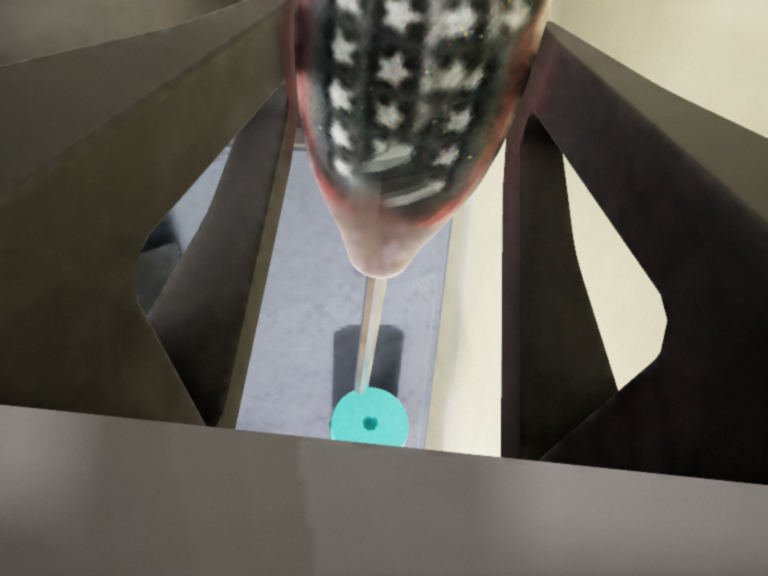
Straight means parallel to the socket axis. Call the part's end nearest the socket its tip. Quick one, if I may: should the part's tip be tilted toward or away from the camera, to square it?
Toward

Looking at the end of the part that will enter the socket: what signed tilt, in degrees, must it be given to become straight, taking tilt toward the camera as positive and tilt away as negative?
3.8°

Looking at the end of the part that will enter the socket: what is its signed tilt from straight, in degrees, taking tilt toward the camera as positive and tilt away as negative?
-3.8°

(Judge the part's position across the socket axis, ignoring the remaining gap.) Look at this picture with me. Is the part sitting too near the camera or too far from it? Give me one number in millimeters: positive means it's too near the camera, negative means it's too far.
-1.6 mm

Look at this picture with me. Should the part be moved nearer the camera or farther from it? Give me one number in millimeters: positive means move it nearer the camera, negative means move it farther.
+1.6 mm

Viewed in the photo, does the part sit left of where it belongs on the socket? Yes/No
Yes
